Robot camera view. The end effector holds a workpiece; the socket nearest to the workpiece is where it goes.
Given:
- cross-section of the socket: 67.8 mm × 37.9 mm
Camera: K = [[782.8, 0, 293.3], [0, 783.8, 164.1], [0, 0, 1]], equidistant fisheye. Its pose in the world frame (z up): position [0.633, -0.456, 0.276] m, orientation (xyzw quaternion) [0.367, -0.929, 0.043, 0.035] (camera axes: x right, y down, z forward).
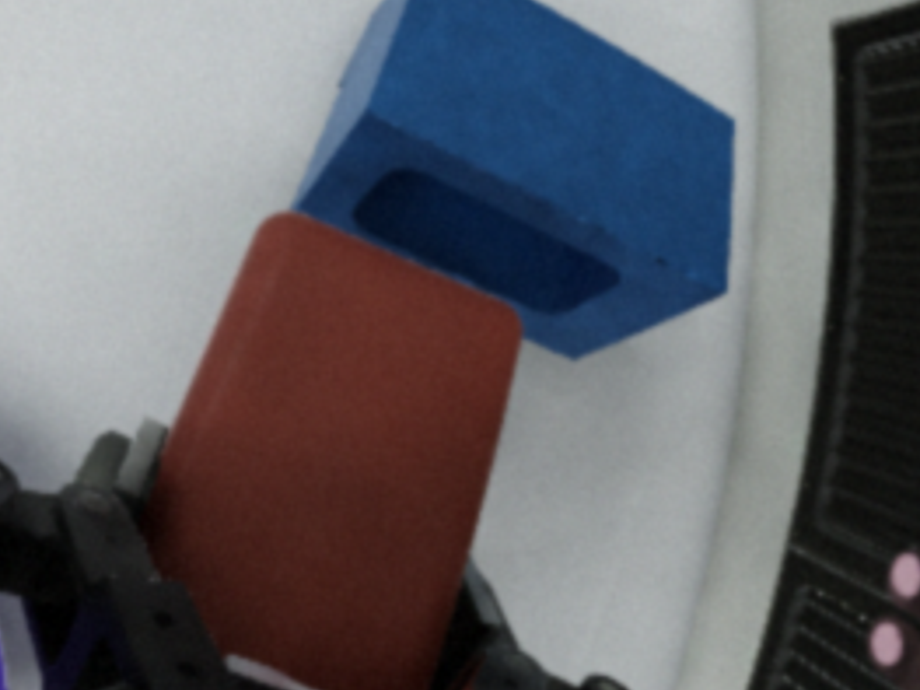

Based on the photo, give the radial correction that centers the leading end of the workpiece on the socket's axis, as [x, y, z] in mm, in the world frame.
[-22.9, -6.1, -2.5]
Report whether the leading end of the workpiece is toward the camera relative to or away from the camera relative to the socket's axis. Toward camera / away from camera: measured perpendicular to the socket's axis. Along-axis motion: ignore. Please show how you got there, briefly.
Leading end at (385, 276), socket at (485, 249)
Gap along the axis ≈ 20.1 mm
Pushed straight in, it lands at (408, 206)
Its miss has a component of 20.1 px toward the camera
Scale that way ≈ 1.99 px/mm
Offset = 20.1 / 1.99 = 10.1 mm
=> Toward
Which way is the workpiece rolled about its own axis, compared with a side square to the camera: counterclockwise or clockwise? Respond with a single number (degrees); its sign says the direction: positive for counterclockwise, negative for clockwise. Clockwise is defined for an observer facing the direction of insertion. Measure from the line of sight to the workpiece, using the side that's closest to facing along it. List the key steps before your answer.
Across its leading end, its midline runs from (270, 226) to (492, 322)
Square to the camera, that would run from (267, 239) to (502, 312)
So it's rolled about 13° clockwise
=> -13
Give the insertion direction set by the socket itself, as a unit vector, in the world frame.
[0.28, -0.86, -0.43]
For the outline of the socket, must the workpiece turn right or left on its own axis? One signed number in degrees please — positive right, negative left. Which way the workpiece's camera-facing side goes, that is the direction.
2
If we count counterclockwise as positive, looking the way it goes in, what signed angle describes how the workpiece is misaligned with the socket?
2°
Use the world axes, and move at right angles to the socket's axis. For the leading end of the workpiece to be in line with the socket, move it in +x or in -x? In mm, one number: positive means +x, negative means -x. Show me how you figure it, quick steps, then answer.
Move right ≈ 21.6 mm, along [-0.86, -0.42, 0.28]
Move away from the camera ≈ 10.1 mm, along [-0.42, 0.29, -0.86]
x: 21.6 × -0.86 + 10.1 × -0.42 = -22.8 mm
=> -22.8
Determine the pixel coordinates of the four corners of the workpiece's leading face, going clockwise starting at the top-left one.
(285, 199), (521, 302), (467, 339), (258, 250)
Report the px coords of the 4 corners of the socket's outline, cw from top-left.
(396, 158), (633, 277), (552, 319), (342, 221)
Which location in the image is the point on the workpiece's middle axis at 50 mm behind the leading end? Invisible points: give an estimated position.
(318, 478)
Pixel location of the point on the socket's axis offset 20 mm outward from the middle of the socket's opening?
(466, 318)
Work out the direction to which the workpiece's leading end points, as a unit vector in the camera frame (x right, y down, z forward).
[0.32, -0.78, 0.54]
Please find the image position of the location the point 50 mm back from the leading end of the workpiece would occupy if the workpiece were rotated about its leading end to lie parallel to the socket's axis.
(313, 478)
